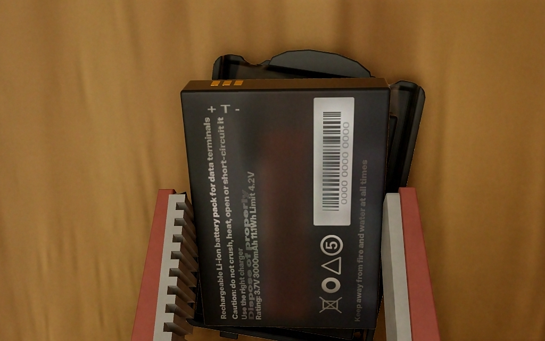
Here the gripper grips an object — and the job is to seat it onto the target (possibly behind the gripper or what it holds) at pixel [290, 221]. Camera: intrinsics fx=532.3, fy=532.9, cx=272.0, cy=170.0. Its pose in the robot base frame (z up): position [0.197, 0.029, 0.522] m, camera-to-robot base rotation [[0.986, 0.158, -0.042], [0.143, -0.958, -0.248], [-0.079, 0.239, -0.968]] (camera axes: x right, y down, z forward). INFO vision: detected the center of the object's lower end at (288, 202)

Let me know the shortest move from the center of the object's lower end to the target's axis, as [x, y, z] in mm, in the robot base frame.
[1.4, -7.6, 0.0]
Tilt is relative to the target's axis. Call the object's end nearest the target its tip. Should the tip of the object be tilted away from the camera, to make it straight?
Yes
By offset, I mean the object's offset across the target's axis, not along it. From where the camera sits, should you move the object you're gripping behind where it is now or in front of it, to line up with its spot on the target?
Behind
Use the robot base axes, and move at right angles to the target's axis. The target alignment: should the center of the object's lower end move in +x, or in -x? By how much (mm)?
+x, 1.4 mm
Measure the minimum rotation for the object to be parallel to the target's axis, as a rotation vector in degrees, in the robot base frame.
[-10, -2, 0]
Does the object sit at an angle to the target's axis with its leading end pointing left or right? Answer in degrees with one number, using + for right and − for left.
-2
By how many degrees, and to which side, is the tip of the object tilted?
2° to the left
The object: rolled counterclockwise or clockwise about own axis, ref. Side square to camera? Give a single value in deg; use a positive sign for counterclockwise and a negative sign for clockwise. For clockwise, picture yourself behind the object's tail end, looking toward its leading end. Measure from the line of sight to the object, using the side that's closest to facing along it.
5
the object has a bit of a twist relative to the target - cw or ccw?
ccw
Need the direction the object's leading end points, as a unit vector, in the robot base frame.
[-0.04, 0.18, -0.98]
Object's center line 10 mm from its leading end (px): (286, 220)
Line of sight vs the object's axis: 28 degrees
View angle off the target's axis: 19 degrees
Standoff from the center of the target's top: 6.4 mm
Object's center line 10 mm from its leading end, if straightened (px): (286, 214)
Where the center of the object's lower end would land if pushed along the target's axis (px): (289, 195)
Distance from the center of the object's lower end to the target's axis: 7.8 mm
